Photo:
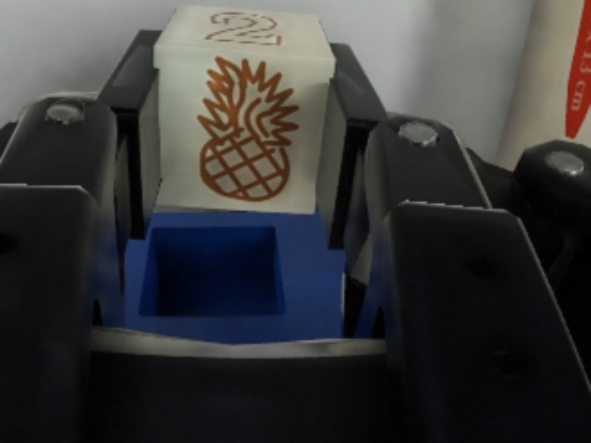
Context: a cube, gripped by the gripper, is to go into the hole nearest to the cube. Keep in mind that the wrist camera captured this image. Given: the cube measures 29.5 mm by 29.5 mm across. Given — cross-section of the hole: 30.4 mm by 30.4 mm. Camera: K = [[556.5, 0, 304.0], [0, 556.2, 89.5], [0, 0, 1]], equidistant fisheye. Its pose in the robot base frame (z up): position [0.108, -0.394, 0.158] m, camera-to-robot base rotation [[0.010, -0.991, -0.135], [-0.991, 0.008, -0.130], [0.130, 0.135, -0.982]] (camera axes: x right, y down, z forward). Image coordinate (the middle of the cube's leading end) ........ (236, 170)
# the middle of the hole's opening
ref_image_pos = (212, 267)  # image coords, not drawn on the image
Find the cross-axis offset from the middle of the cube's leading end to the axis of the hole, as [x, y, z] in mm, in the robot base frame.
[-0.1, 5.9, 0.5]
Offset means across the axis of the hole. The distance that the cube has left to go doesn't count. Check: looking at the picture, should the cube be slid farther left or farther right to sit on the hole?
Farther left
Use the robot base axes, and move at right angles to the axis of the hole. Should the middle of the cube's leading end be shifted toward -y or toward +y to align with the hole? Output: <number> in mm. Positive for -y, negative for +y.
-6
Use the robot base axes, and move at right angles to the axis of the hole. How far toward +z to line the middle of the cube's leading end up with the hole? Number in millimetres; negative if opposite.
0
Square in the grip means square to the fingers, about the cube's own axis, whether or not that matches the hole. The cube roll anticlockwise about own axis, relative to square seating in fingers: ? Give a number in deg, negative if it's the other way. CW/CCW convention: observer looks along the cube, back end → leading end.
-1
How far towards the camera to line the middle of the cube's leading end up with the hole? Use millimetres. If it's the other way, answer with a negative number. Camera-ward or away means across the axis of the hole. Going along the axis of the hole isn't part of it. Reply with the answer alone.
0
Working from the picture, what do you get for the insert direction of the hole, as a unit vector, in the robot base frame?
[-0.96, 0.00, -0.27]
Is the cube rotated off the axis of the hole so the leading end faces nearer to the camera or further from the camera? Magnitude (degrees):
2° nearer
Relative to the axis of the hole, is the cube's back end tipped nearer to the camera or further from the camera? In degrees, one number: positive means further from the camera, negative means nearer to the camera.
2
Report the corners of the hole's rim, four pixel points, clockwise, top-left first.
(152, 227), (274, 225), (286, 314), (137, 316)
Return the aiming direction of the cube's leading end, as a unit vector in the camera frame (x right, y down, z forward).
[-0.11, 0.93, 0.36]
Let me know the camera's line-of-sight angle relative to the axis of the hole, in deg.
49
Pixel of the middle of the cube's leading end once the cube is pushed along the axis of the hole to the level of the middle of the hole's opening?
(238, 265)
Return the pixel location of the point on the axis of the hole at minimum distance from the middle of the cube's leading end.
(207, 172)
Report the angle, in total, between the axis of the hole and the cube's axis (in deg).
4
